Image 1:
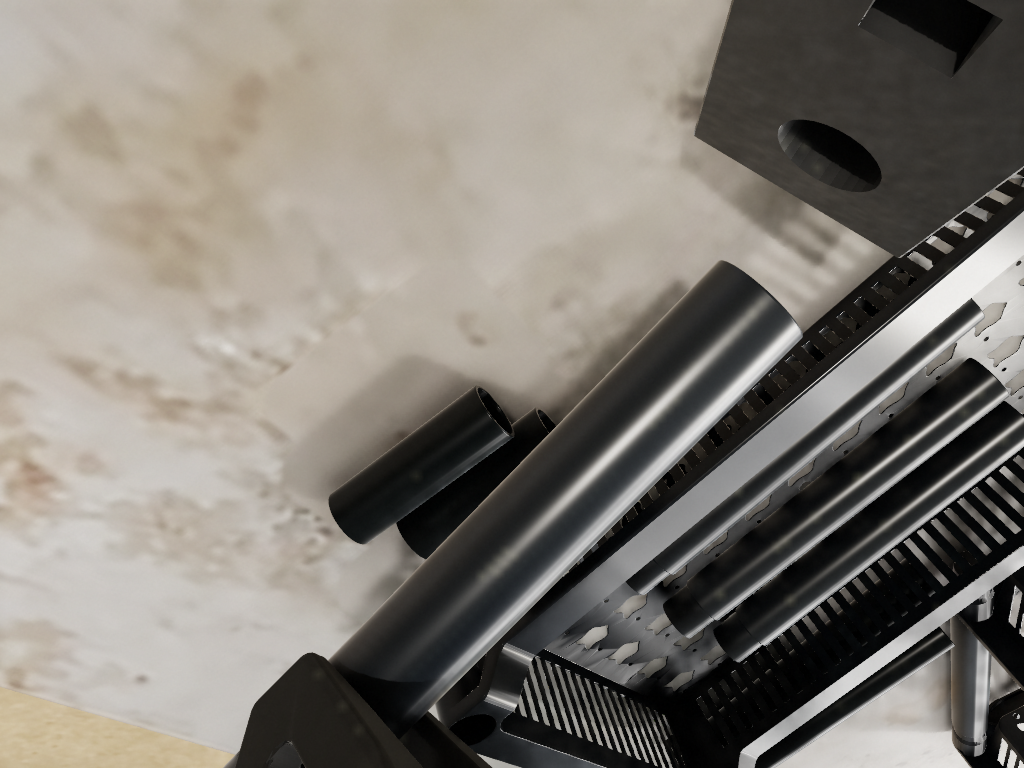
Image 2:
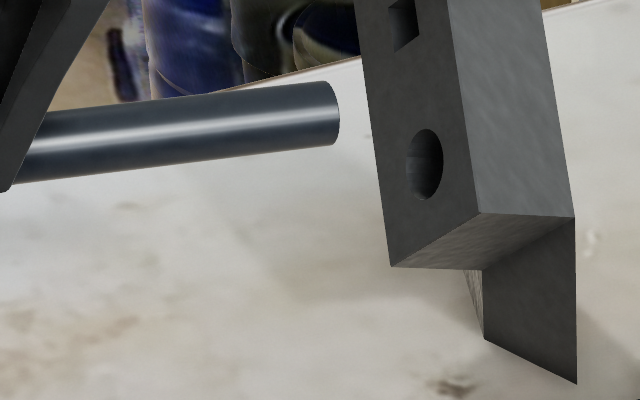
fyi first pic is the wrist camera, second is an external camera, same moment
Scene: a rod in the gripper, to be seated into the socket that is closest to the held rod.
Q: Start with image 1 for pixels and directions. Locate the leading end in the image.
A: x=760, y=298
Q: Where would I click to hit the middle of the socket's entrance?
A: x=828, y=157
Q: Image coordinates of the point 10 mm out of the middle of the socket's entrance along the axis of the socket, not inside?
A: x=795, y=204
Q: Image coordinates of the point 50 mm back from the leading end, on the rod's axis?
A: x=535, y=525
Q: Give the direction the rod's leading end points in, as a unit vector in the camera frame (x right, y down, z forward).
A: [0.69, -0.72, -0.10]
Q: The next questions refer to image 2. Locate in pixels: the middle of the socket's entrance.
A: x=424, y=164
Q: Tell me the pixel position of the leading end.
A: x=327, y=112
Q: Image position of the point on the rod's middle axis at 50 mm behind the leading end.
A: x=148, y=134
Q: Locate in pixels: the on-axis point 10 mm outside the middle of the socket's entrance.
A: x=392, y=162
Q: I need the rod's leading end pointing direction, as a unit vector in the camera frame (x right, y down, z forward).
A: [0.92, -0.12, 0.37]
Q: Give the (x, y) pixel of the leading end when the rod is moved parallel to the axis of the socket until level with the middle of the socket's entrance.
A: x=424, y=119
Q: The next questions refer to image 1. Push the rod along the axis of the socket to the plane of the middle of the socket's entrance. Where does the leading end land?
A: x=867, y=138
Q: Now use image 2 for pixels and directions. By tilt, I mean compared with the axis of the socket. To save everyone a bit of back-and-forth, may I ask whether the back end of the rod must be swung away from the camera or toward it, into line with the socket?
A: Toward
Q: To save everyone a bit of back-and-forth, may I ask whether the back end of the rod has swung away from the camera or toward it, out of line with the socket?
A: Away
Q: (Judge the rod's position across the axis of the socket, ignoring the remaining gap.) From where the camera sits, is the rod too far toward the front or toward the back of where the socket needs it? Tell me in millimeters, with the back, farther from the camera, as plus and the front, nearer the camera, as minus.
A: +1.3 mm
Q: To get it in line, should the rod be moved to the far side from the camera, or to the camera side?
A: To the camera side, 1.3 mm.
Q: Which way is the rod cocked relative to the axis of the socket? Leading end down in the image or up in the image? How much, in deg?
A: up, 9.9°
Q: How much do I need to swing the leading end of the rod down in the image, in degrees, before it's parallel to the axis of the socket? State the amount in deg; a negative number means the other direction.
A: 9.9
